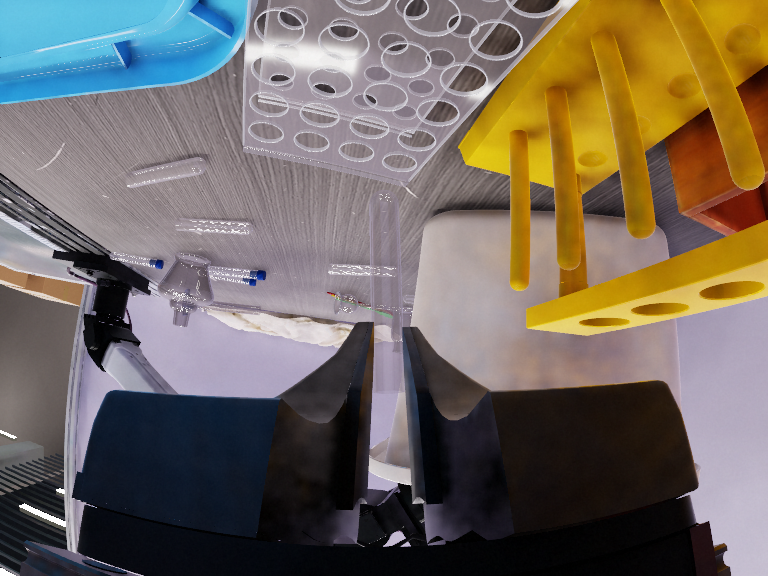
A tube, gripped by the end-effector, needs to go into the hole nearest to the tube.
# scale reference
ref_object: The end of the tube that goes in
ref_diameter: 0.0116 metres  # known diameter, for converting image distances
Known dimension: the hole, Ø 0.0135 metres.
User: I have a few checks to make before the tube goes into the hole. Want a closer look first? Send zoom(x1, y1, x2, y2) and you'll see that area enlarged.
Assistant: zoom(280, 100, 490, 310)
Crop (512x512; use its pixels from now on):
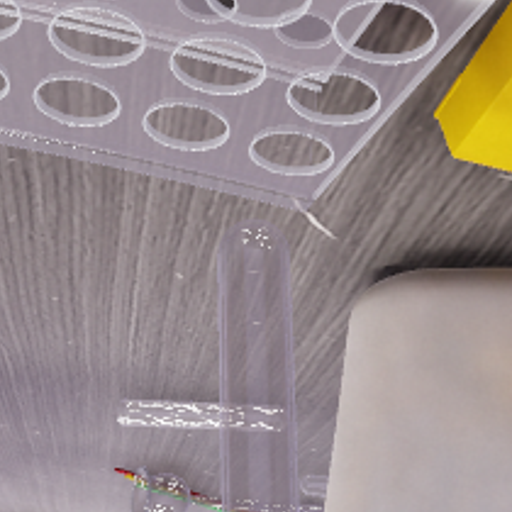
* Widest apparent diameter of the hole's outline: 80 px
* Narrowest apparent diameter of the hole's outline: 41 px
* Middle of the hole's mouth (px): [291, 155]

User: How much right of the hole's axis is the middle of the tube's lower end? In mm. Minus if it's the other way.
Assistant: -5.1

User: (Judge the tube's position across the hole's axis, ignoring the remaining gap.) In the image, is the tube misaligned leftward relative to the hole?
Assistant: Yes

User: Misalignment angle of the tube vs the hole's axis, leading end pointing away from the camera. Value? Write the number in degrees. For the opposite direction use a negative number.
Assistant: -4

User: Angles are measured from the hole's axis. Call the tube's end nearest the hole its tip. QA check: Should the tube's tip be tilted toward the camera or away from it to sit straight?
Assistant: The tip should be tilted 4° away from the camera.
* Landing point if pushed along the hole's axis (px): [261, 150]
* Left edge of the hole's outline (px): [251, 150]
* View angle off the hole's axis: 59 degrees

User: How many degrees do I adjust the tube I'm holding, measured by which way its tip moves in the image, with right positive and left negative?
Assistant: 7°

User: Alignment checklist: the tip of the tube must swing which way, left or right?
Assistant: right
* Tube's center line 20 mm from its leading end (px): [256, 338]
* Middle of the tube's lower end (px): [253, 221]
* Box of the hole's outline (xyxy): [252, 133, 331, 175]
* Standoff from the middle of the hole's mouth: 13.8 mm
